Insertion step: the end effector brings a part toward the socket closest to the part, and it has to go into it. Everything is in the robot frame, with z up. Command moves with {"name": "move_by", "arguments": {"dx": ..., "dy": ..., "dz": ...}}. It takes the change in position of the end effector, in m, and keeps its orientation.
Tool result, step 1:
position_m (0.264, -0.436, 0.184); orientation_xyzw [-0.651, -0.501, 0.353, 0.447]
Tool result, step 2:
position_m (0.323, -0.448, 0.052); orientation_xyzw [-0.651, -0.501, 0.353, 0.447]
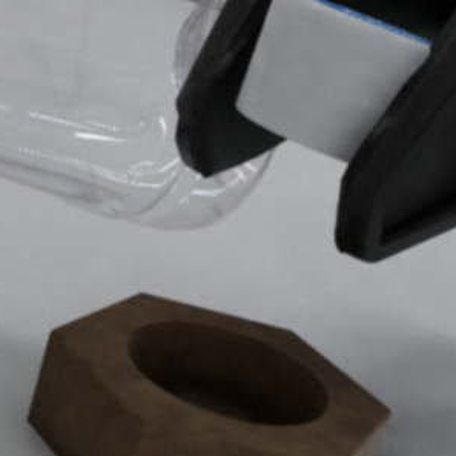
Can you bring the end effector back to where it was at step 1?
{"name": "move_by", "arguments": {"dx": -0.059, "dy": 0.012, "dz": 0.132}}
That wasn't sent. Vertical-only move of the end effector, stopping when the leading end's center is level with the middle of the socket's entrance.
{"name": "move_by", "arguments": {"dx": 0.000, "dy": 0.000, "dz": -0.034}}
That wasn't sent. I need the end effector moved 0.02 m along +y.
{"name": "move_by", "arguments": {"dx": 0.000, "dy": 0.020, "dz": 0.000}}
